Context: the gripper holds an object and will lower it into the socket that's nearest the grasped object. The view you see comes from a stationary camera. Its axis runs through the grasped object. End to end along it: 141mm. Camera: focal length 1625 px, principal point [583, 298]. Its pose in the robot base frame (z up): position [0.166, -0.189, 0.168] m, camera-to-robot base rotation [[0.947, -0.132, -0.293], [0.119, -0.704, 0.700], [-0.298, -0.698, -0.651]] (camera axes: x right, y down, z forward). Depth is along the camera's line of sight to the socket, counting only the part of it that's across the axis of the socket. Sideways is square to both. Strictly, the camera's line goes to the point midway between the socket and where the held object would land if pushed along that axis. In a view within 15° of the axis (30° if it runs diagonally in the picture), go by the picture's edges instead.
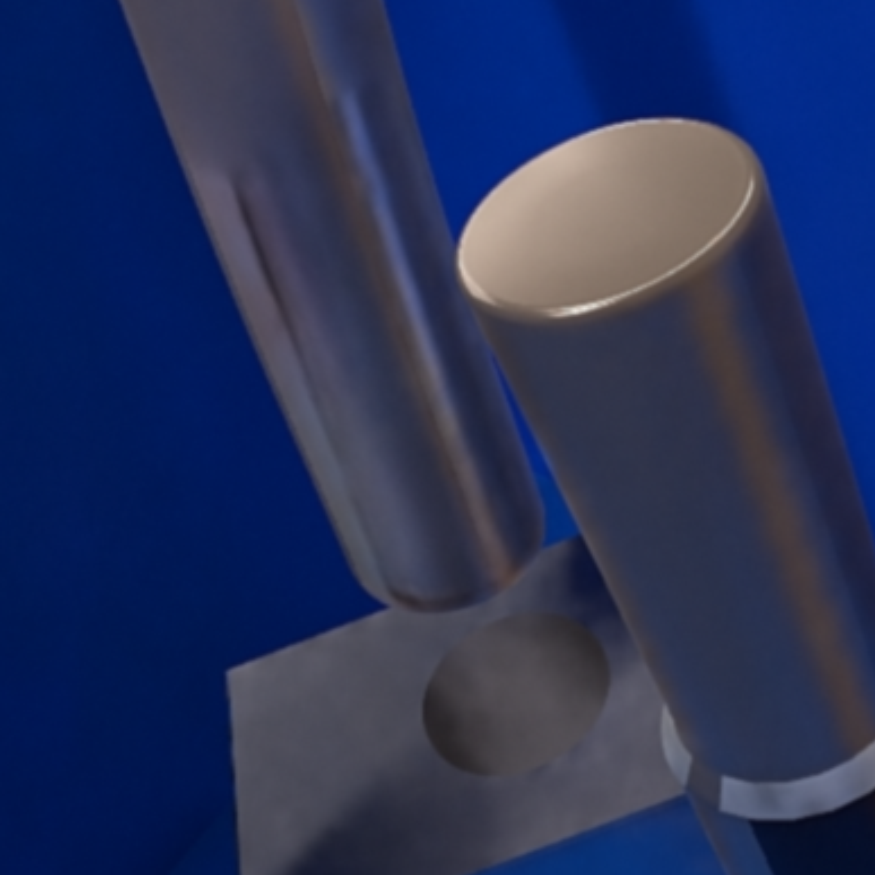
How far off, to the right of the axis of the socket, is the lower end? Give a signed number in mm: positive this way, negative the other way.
1.7
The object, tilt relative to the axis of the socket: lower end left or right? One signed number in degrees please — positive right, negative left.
-9
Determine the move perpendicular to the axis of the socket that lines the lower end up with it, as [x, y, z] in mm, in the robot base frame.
[-2.4, 0.5, 0.0]
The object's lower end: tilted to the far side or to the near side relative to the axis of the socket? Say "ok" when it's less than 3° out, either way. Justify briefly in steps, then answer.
If it were straight, the object would be seen about 43° from end-on
It's seen about 51° from end-on
Its top leans 51 - 43 = 8° to the far side, so its lower end points to the near side
=> near side
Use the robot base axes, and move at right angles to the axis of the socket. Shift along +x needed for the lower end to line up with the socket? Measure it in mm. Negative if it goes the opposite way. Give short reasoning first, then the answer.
Move right ≈ -1.7 mm, along [0.83, 0.56, 0.00]
Move to the far side ≈ 1.7 mm, along [-0.56, 0.83, 0.00]
x: -1.7 × 0.83 + 1.7 × -0.56 = -2.4 mm
=> -2.4
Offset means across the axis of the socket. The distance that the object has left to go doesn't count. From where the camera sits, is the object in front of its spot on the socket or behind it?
in front
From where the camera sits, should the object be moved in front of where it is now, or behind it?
behind
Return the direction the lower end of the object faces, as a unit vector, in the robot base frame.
[-0.06, -0.19, -0.98]
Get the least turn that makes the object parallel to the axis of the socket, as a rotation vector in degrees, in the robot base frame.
[11, -3, 0]
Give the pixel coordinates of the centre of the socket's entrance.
[515, 691]
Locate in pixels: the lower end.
[453, 554]
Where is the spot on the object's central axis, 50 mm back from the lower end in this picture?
[286, 69]
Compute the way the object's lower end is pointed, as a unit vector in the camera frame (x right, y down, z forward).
[0.22, 0.83, 0.52]
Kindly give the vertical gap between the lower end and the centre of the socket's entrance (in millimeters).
24.0 mm
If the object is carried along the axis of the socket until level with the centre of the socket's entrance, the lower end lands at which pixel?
[536, 693]
